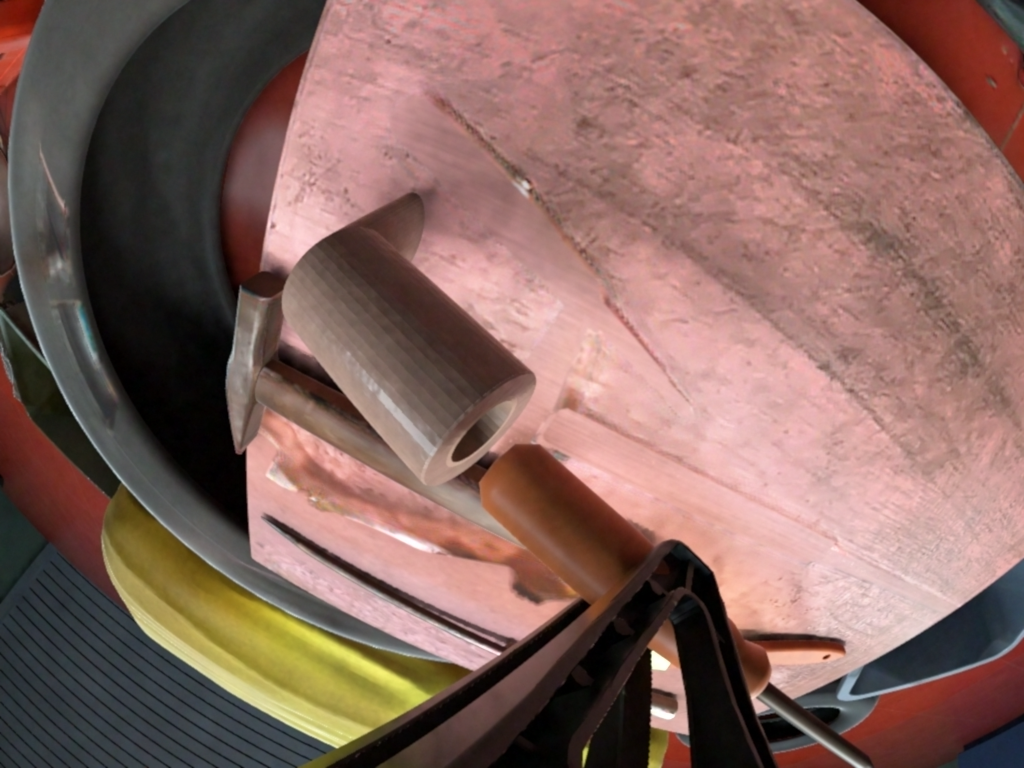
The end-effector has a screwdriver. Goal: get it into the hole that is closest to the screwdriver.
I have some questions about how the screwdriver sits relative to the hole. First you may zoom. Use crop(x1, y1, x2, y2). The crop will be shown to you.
crop(340, 330, 650, 640)
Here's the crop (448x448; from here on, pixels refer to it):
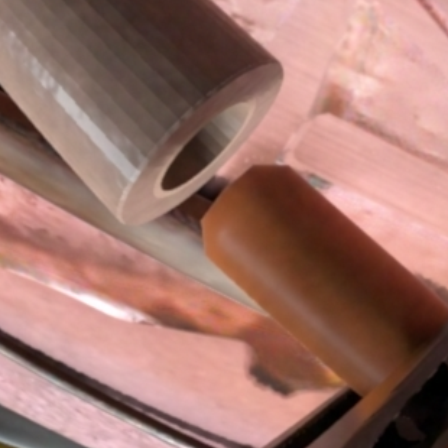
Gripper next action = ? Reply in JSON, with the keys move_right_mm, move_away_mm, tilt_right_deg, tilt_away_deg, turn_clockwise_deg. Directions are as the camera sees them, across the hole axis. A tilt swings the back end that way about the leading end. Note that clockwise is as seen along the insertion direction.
{"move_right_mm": 2.4, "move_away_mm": 12.5, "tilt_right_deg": -2, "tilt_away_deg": -13, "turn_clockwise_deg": 0}
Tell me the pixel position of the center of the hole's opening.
[206, 147]
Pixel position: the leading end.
[223, 189]
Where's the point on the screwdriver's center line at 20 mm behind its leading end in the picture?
[336, 290]
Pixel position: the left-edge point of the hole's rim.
[162, 190]
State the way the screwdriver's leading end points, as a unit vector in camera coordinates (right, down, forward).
[-0.74, -0.67, 0.06]
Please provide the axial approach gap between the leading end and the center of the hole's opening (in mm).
9.0
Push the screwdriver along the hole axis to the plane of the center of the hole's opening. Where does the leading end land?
[177, 142]
